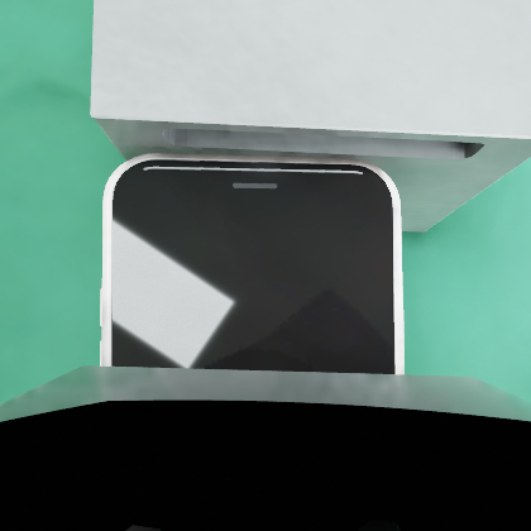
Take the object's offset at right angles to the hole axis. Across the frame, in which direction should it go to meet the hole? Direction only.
right

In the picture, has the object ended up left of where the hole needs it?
Yes

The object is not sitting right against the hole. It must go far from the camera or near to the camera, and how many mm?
Near to the camera, by 9.5 mm.
